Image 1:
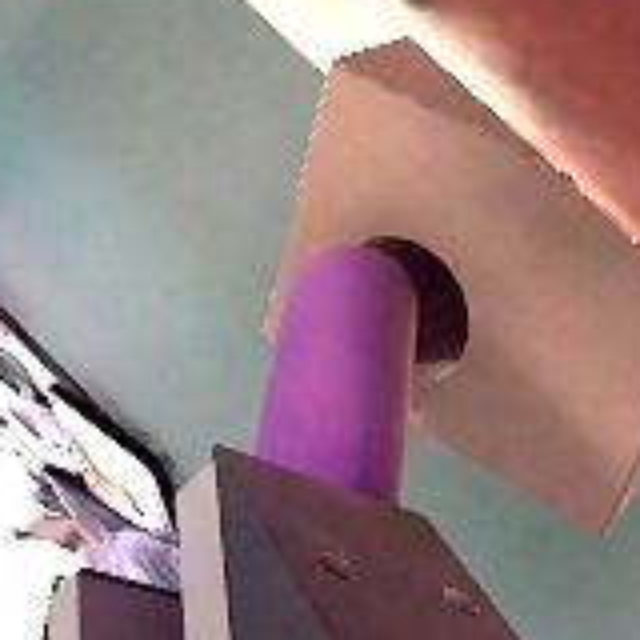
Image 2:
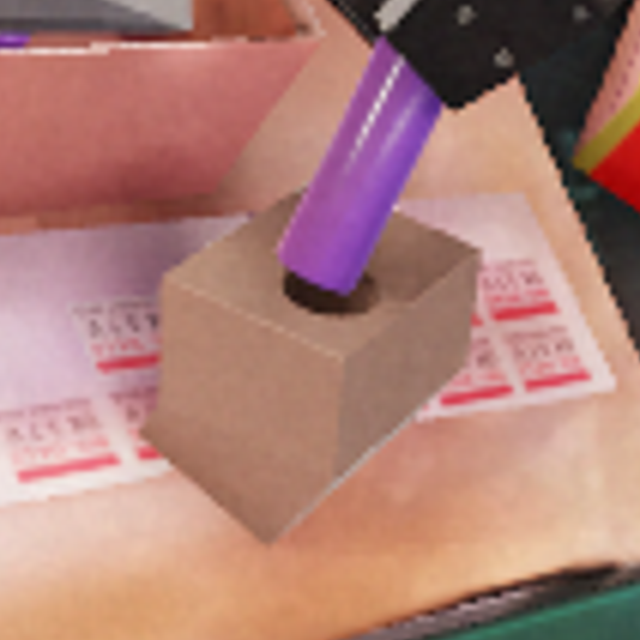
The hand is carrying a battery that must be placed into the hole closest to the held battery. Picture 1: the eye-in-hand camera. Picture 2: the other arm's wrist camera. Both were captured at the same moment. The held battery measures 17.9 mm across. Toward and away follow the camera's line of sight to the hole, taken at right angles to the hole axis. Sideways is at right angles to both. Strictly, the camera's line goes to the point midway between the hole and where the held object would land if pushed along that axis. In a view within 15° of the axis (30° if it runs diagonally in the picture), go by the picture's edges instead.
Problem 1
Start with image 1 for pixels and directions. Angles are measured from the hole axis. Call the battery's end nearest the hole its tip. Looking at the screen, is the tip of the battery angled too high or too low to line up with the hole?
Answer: Too high

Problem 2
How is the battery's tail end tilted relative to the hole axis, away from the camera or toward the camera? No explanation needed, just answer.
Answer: Toward

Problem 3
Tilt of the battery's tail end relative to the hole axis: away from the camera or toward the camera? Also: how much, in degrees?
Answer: 11 degrees toward

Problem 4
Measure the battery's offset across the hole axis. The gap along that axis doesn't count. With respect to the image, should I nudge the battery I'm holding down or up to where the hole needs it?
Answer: down

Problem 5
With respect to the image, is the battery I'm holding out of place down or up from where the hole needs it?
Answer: up
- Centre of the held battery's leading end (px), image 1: (352, 295)
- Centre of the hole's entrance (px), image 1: (399, 311)
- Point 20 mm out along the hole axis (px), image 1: (320, 363)
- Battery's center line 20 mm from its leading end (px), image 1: (337, 392)
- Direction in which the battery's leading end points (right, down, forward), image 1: [0.14, -0.64, 0.76]
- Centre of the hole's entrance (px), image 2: (332, 289)
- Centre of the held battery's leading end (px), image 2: (313, 275)
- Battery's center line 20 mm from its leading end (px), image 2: (352, 195)
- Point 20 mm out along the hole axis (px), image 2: (338, 213)
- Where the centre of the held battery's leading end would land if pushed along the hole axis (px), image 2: (312, 295)
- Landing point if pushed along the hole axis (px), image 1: (373, 283)
